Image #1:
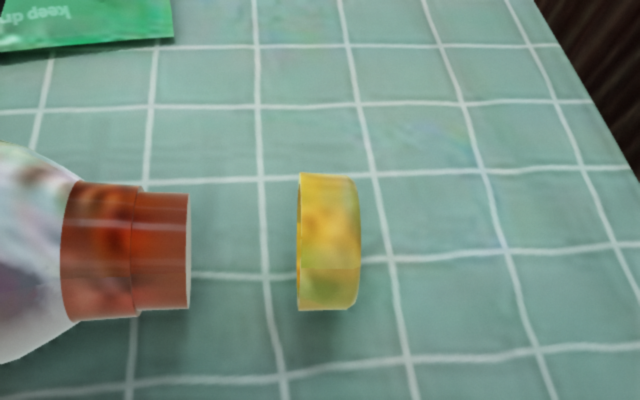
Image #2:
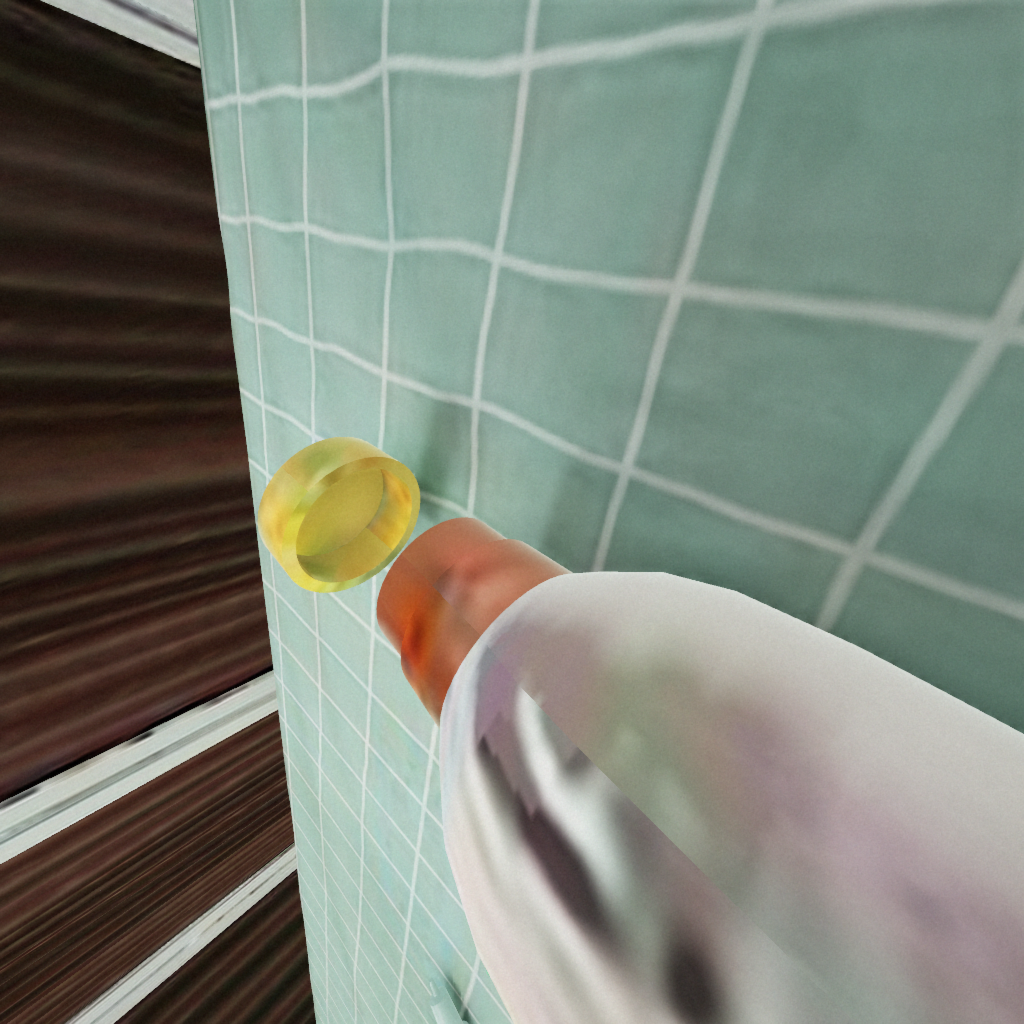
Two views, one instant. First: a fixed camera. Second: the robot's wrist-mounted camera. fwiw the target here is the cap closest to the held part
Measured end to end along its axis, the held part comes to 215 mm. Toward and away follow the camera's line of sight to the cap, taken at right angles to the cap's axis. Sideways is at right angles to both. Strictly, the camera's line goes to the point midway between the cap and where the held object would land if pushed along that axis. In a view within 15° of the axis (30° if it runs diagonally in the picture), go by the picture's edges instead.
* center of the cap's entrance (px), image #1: (299, 240)
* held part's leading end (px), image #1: (190, 250)
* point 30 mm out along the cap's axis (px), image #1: (201, 240)
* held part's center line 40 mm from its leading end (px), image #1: (42, 252)
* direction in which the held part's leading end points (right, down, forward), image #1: [0.97, 0.01, 0.25]
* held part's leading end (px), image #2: (442, 582)
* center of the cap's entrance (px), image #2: (359, 527)
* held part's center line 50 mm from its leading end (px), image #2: (611, 736)
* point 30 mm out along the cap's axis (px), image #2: (429, 586)
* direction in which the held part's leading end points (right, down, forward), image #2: [-0.67, -0.42, 0.62]
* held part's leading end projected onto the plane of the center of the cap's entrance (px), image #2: (362, 517)
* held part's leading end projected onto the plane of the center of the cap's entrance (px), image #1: (299, 250)

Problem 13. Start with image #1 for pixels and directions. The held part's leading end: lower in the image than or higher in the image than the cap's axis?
lower

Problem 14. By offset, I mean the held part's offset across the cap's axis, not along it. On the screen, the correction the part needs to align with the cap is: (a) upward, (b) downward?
(a) upward

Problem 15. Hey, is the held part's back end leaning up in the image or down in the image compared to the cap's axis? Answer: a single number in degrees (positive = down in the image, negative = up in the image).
1

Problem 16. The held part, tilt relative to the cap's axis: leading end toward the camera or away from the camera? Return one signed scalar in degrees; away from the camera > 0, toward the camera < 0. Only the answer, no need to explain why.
9

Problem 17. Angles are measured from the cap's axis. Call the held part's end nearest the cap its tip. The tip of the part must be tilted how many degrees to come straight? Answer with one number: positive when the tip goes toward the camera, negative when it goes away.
+9°
